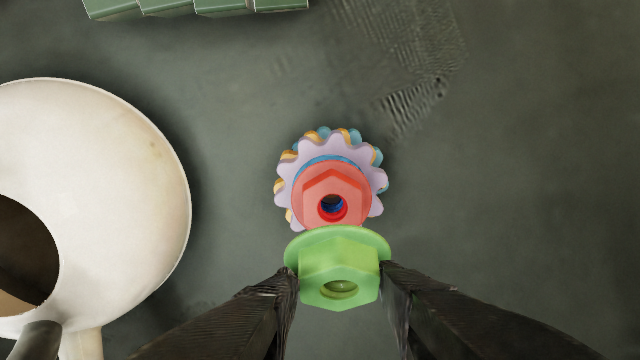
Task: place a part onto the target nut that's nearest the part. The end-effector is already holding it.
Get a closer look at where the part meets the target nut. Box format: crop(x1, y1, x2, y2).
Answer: crop(180, 110, 430, 360)
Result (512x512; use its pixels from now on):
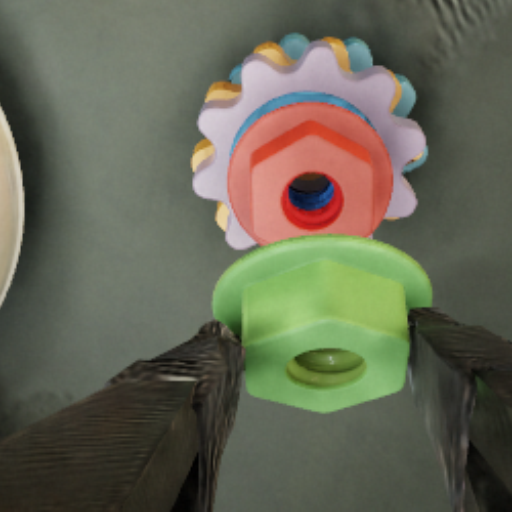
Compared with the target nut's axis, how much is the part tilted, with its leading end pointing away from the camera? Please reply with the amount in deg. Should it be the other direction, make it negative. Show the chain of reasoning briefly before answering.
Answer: If it were straight, the part would be seen about 26° from end-on
It's seen about 56° from end-on
Its rear end leans 56 - 26 = 30° farther from the camera, so its leading end points closer to the camera
So: -30
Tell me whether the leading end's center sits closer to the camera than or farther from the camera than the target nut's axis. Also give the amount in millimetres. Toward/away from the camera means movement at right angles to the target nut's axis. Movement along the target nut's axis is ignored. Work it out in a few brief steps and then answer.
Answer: Leading end at (321, 297), target nut at (312, 201)
Gap along the axis ≈ 39.0 mm
Pushed straight on, it lands at (312, 210)
Its miss has a component of 8.4 px farther from the camera
Scale that way ≈ 4.78 px/mm
Offset = 8.4 / 4.78 = 1.8 mm
So: Farther, 1.8 mm
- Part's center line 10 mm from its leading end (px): (325, 352)
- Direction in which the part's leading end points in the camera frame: [-0.02, -0.73, 0.68]
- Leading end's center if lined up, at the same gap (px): (321, 286)
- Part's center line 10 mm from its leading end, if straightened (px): (325, 326)
